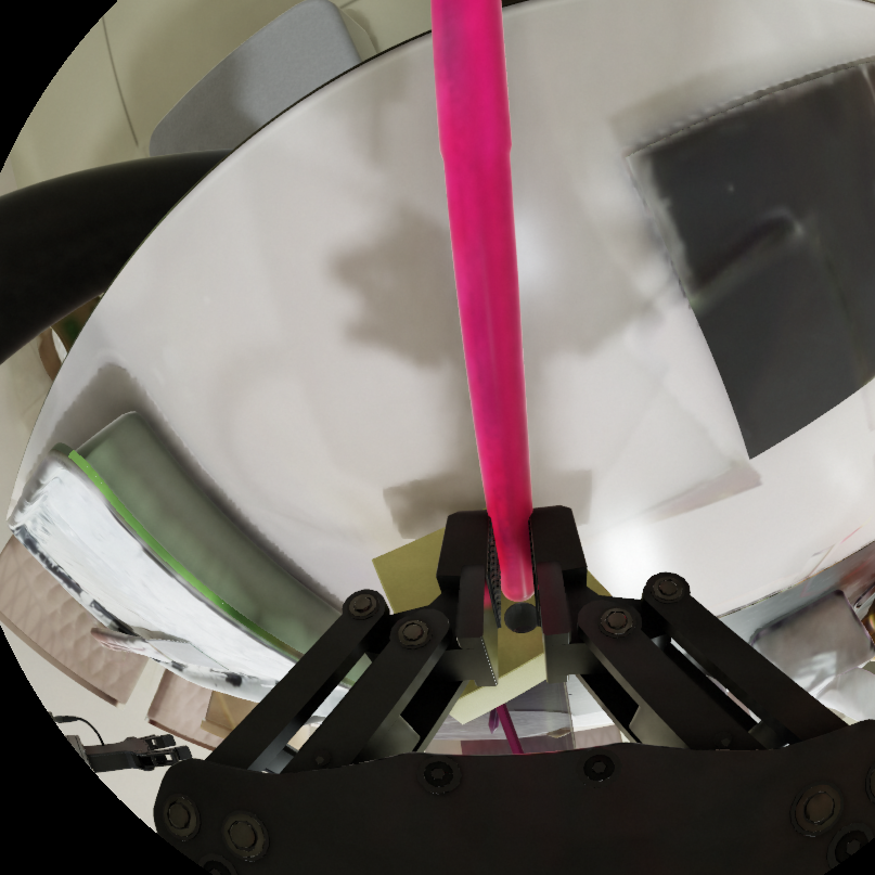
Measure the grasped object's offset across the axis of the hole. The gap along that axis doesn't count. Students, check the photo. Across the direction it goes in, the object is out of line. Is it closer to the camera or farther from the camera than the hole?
Closer
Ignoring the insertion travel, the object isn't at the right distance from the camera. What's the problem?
It's too close to the camera.
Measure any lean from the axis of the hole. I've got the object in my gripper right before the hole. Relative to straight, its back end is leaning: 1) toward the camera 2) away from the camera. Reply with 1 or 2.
2
